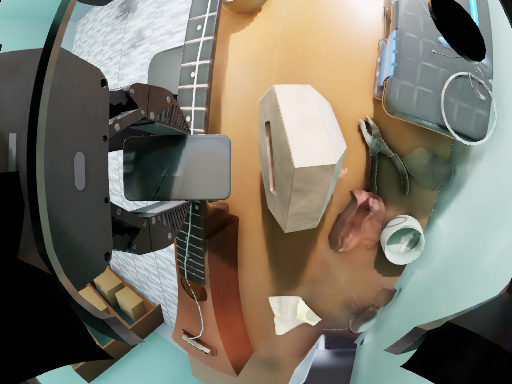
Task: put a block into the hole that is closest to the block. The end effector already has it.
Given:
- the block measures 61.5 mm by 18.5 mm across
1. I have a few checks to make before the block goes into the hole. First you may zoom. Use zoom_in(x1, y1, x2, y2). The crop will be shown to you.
zoom_in(100, 40, 320, 260)
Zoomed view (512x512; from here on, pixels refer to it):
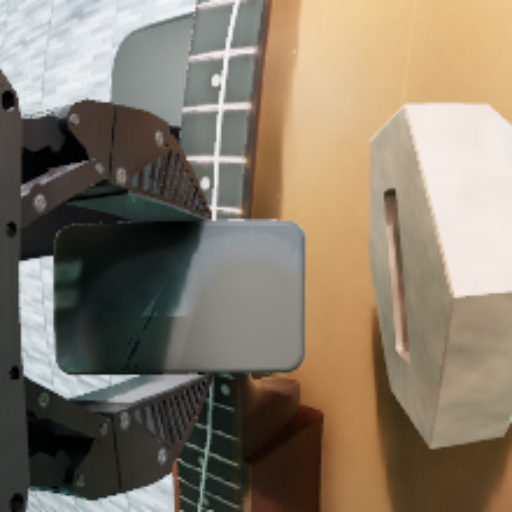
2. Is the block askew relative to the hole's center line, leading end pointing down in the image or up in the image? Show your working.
Leading end at (303, 296)
50 mm back along its center line: (182, 297)
If it were straight, that would be at (185, 311)
The difference has a component of 14.7 px up in the image
At about 2.42 px/mm, that's 14.7 / 2.42 = 6.1 mm
Its back end leans asin(6.1 / 50) = 7° that way, so its leading end points down in the image
Answer: down
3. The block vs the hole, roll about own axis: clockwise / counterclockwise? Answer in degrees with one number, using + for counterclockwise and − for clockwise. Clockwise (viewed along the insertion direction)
7
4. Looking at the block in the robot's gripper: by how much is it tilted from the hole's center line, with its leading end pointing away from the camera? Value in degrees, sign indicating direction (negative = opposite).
4
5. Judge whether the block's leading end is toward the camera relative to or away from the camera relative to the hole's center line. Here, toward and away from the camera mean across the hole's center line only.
away
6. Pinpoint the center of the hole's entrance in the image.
(396, 274)
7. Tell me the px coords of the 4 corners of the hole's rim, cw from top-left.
(383, 191), (395, 186), (409, 365), (396, 351)
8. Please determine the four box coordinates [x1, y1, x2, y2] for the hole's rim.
[383, 186, 409, 365]
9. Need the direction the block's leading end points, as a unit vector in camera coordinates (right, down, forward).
[0.98, -0.01, 0.21]
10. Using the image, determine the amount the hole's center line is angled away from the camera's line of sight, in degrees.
78°
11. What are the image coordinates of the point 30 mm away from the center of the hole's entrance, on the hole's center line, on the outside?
(318, 283)
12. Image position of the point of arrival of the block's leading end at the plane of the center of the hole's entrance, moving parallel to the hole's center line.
(388, 287)
